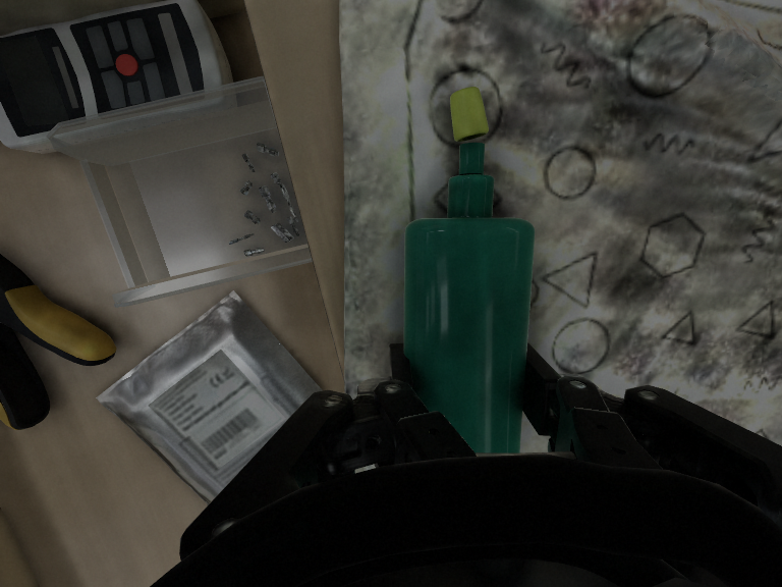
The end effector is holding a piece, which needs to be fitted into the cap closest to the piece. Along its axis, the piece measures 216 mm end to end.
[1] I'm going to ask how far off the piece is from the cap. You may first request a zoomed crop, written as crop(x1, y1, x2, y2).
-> crop(420, 100, 530, 210)
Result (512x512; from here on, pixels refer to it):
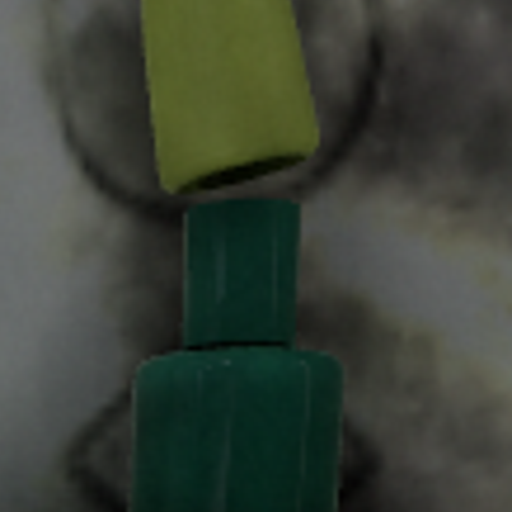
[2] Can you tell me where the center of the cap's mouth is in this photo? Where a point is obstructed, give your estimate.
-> (241, 173)
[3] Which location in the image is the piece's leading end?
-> (243, 209)
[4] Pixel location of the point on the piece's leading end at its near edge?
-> (242, 198)
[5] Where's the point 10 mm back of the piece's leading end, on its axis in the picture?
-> (238, 346)
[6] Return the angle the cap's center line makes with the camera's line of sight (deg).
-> 83
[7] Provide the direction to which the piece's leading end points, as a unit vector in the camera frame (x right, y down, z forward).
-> [0.00, -0.98, -0.19]
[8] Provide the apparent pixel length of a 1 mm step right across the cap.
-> 14.0
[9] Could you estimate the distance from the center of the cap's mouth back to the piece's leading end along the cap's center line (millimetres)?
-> 2.2
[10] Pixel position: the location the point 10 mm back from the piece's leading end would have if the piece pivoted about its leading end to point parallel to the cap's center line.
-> (265, 343)
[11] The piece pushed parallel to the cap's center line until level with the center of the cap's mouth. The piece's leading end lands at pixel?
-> (238, 179)
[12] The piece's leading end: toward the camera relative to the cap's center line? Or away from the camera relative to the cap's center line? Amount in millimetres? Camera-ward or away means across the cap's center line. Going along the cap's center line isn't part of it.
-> Hard to tell from this view: somewhere between 6.0 mm toward and 6.0 mm away. I'd look again from closer, or from another side.
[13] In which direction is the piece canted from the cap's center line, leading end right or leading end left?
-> Right
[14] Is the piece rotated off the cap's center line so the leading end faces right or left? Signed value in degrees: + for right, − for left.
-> +12
